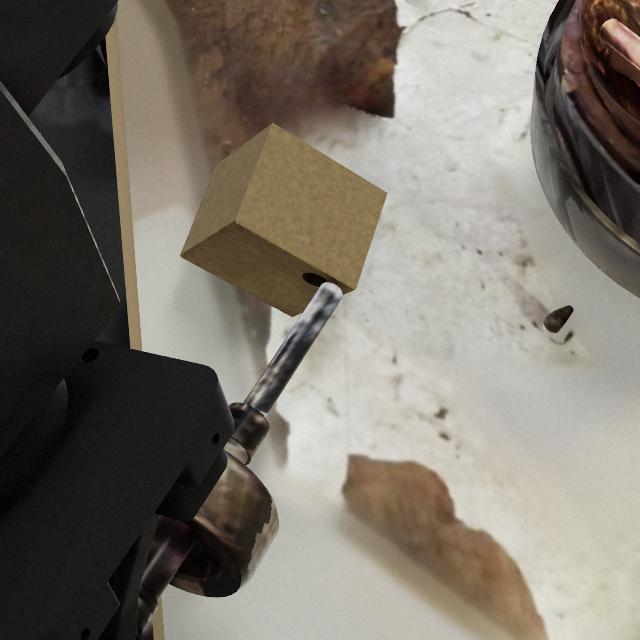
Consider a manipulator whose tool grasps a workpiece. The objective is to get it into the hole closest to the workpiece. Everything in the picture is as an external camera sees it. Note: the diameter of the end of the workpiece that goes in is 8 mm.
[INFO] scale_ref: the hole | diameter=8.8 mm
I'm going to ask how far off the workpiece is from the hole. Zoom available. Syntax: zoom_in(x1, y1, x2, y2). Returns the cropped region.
zoom_in(270, 250, 420, 400)
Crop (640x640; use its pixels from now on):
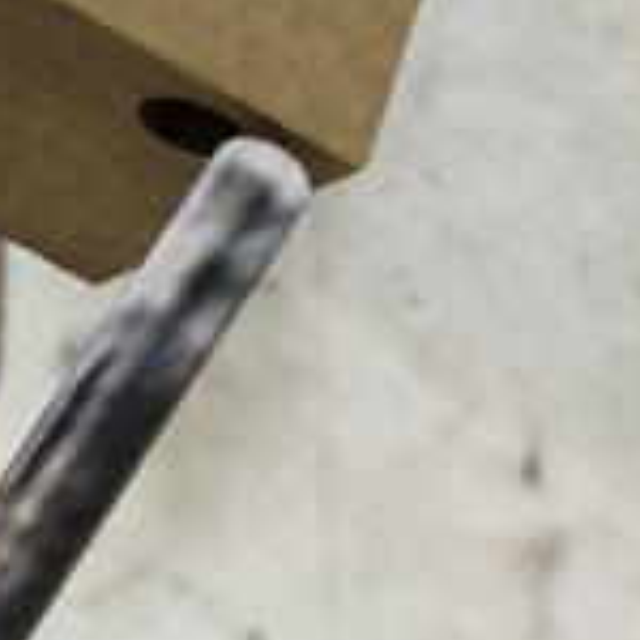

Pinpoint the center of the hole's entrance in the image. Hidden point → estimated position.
[193, 127]

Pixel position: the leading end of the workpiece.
[268, 170]

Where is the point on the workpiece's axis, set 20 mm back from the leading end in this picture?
[150, 351]

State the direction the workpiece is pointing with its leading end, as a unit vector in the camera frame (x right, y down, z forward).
[0.43, -0.67, 0.60]

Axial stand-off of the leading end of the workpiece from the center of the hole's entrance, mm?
2 mm

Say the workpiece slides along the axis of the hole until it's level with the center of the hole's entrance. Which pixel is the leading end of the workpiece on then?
[276, 146]

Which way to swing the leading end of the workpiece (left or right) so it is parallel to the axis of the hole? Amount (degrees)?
11° left

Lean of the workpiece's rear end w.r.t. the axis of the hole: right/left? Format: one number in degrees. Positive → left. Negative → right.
11

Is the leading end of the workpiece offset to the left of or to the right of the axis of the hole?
Right

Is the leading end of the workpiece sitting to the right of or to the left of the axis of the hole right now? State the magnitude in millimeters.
6 mm right

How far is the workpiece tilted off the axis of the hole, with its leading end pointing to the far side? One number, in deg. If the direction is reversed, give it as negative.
15

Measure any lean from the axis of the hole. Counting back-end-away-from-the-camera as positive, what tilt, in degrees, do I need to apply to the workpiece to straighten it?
15 degrees

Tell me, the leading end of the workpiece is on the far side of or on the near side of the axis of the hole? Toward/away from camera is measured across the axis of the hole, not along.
Near side

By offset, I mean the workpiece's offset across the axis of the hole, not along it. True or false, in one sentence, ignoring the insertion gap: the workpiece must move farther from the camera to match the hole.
True, it must move farther from the camera.

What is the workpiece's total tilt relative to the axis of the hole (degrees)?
19
